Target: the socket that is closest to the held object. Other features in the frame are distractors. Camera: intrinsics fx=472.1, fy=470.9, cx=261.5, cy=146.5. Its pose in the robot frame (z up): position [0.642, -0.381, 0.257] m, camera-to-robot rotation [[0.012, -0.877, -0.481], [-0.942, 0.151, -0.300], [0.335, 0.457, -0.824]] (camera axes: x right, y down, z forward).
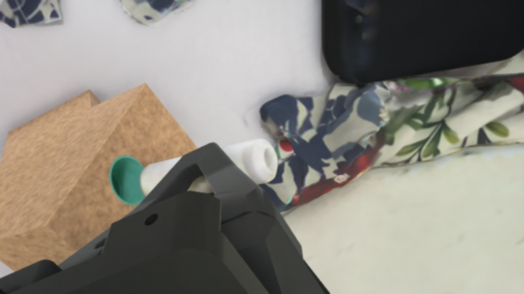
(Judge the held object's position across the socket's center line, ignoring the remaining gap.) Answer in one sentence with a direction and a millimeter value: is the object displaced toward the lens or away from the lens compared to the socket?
It is displaced 7 mm away from the lens.
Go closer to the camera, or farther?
Closer.
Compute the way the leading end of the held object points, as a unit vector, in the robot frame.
[-0.41, 0.69, -0.60]
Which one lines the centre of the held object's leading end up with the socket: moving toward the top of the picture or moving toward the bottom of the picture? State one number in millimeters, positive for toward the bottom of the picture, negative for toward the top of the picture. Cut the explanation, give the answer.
-4
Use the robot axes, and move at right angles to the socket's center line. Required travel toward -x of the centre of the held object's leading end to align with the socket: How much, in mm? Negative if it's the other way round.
-5
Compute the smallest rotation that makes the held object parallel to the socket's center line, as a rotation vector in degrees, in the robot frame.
[1, 3, 2]
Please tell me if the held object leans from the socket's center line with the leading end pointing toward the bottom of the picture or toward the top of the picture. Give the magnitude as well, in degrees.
4.0 degrees up
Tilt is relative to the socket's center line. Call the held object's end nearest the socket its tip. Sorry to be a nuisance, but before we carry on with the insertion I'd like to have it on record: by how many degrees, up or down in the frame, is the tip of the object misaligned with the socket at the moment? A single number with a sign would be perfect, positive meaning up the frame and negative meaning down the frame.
+4.0°
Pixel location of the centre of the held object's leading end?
(150, 184)
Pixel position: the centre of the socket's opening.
(129, 180)
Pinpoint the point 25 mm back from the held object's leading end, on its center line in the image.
(197, 174)
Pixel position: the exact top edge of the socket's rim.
(122, 157)
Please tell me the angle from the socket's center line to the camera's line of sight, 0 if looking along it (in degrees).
45.4
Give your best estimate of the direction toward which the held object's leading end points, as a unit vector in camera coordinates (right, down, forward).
[-0.85, 0.19, 0.48]
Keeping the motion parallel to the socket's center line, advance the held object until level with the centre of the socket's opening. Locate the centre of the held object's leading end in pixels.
(144, 185)
